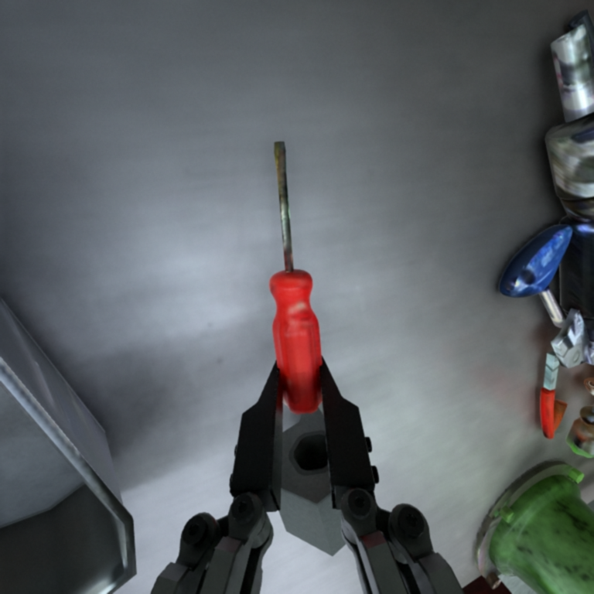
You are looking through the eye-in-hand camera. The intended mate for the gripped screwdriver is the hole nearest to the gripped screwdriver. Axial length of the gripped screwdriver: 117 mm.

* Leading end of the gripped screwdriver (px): [304, 404]
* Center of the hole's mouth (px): [313, 451]
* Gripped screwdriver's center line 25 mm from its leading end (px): [299, 361]
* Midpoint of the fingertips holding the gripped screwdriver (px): [299, 357]
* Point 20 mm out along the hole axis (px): [305, 422]
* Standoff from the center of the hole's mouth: 30.8 mm
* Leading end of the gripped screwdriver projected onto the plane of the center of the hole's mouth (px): [316, 449]
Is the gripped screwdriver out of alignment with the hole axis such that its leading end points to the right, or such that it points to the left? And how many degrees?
Left, 8 degrees
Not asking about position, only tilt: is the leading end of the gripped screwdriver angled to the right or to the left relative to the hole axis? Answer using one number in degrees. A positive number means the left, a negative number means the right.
8
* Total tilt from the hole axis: 8 degrees
